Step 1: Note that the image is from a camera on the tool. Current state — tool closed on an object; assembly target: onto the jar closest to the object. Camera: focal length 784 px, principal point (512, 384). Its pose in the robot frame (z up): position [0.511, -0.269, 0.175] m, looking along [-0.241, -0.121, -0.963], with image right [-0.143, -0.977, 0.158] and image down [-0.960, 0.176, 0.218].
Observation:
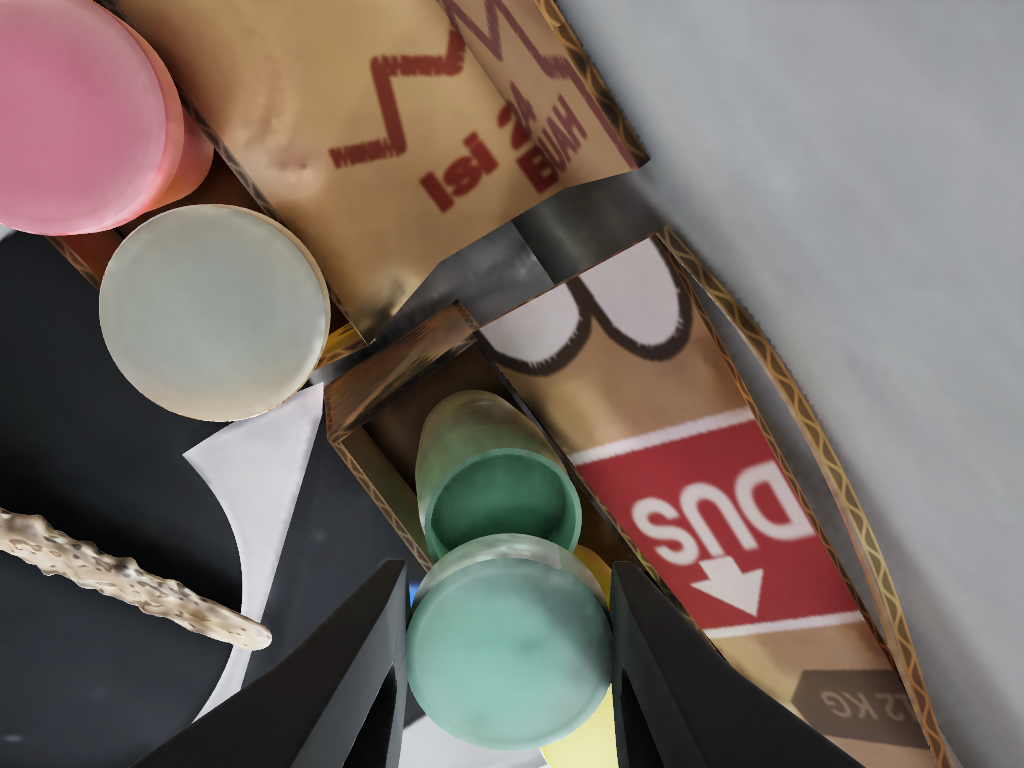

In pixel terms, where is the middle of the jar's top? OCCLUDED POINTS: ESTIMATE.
(504, 524)
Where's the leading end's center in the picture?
(509, 627)
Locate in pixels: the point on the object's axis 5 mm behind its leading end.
(509, 643)
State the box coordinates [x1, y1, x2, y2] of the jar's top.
[424, 448, 581, 596]
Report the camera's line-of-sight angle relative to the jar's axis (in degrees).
24 degrees
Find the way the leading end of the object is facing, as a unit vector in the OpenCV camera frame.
[0.00, -0.19, 0.98]
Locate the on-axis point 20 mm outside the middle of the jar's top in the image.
(526, 582)
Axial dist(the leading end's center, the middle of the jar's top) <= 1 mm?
no
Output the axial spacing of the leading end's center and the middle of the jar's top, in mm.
7.3 mm
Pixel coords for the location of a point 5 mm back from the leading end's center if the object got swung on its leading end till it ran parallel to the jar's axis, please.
(515, 644)
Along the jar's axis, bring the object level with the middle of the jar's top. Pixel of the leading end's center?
(502, 603)
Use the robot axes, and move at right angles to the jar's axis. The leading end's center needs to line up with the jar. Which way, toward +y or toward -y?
-y
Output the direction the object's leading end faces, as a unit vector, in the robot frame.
[-0.06, -0.16, -0.99]
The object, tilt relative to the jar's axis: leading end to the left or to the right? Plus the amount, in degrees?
right, 8 degrees
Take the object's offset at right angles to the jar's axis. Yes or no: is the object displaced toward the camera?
No
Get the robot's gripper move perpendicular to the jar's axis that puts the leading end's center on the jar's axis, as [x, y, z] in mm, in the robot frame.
[13.6, -2.3, 0.0]
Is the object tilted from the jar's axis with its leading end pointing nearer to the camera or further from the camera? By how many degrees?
further, 5 degrees
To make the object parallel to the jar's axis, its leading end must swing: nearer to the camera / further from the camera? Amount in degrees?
nearer, 5 degrees
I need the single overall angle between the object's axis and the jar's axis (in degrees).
10 degrees
